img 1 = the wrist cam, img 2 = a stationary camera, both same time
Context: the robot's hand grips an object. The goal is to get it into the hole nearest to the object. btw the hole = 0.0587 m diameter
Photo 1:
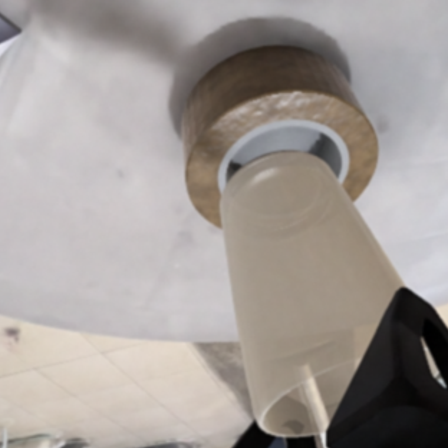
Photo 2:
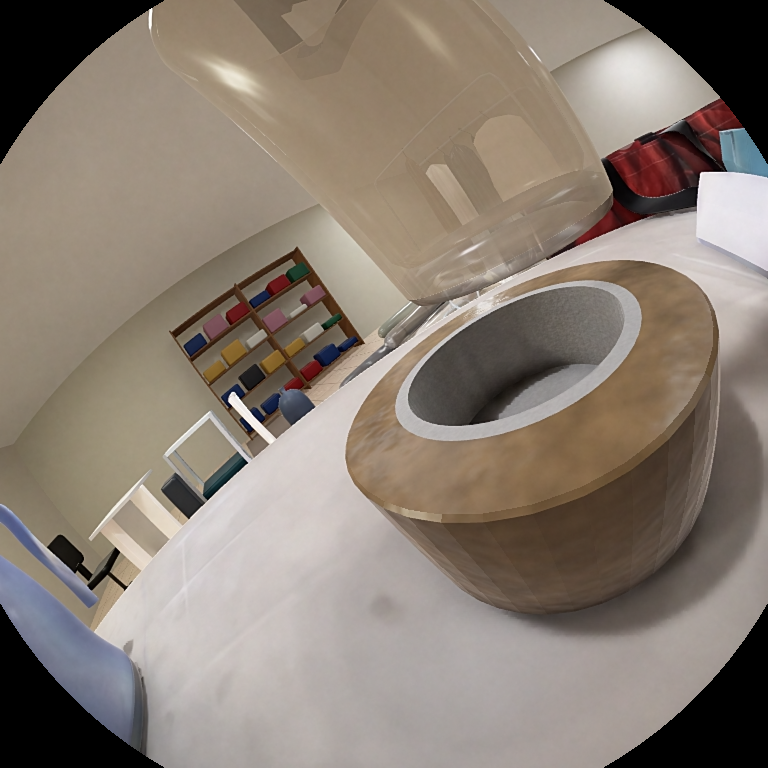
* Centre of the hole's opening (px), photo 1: (284, 173)
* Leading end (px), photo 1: (277, 193)
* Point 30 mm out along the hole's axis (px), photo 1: (297, 217)
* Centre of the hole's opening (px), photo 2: (508, 341)
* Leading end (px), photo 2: (510, 245)
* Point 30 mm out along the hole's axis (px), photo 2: (447, 231)
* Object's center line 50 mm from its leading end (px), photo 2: (378, 76)
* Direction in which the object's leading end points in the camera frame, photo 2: [0.59, 0.74, 0.33]
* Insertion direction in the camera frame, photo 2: [0.55, 0.78, 0.30]
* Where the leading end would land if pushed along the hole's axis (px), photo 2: (547, 322)
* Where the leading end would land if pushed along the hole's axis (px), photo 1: (269, 164)

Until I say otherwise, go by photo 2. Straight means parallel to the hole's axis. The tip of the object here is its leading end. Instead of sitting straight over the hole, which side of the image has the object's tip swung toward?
Right

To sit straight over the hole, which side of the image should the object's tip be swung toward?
Left

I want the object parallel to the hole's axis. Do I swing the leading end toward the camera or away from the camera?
Toward

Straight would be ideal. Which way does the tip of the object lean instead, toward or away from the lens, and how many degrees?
Away from the lens, 3°

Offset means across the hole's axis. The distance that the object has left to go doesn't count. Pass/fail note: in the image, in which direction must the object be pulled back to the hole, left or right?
Left

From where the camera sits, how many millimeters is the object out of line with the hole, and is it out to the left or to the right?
10.9 mm, to the right
